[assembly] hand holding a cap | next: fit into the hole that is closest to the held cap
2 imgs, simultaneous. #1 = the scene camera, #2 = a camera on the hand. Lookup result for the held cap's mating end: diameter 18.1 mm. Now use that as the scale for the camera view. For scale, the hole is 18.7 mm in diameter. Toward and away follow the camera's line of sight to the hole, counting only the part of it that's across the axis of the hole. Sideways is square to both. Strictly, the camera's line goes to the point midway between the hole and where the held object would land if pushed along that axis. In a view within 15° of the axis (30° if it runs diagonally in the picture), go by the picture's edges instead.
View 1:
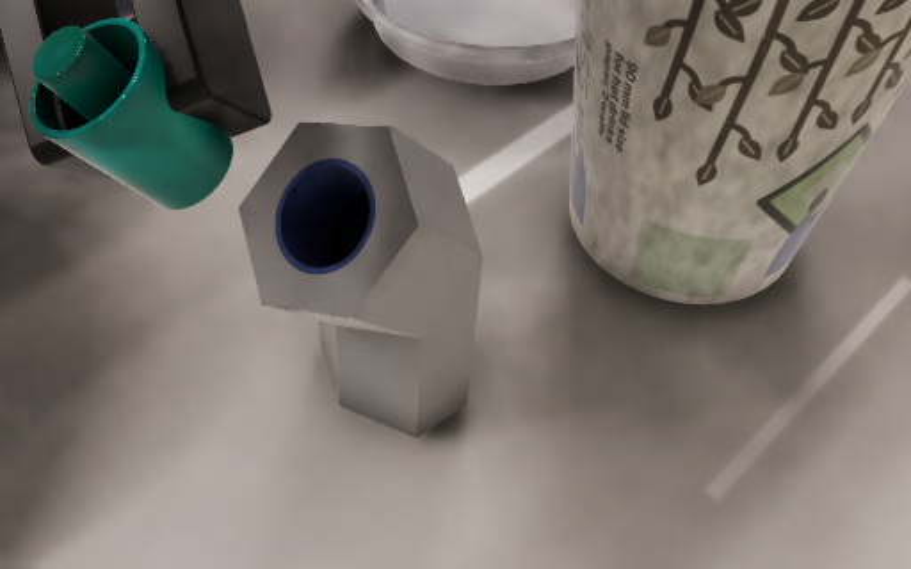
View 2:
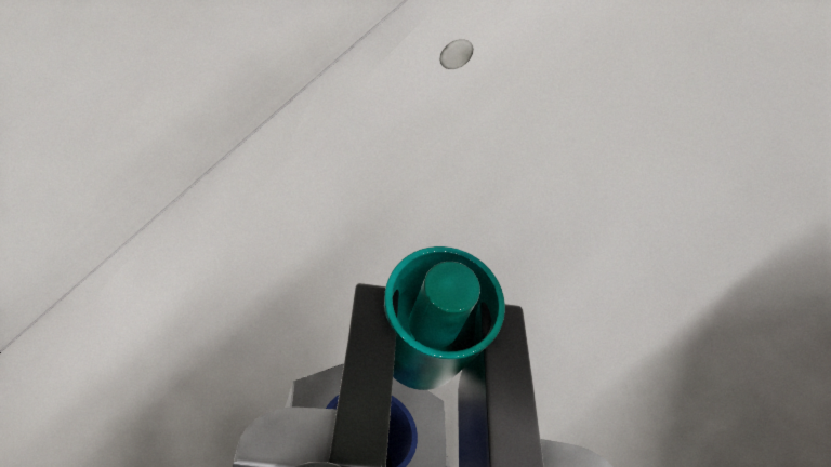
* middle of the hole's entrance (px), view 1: (323, 216)
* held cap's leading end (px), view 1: (191, 166)
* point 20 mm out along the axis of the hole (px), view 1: (254, 185)
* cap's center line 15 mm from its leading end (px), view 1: (124, 109)
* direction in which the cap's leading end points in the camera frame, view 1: [0.40, 0.43, 0.81]
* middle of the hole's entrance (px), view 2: (369, 431)
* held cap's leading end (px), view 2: (421, 350)
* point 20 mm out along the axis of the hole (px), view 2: (393, 383)
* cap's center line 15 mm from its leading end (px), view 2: (436, 318)
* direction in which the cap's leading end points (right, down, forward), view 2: [-0.16, 0.48, 0.86]
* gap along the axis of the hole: 32.8 mm
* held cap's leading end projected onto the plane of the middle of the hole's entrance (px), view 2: (378, 433)
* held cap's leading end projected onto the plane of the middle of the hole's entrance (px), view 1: (314, 219)

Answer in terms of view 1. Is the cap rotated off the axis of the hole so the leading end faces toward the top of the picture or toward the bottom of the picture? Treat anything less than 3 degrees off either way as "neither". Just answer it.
down

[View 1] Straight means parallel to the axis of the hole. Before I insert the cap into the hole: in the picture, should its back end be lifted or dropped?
Dropped

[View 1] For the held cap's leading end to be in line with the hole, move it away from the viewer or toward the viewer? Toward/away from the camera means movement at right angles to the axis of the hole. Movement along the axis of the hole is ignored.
toward

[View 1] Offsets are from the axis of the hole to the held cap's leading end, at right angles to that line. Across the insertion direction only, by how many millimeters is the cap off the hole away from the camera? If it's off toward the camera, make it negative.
+1.6 mm
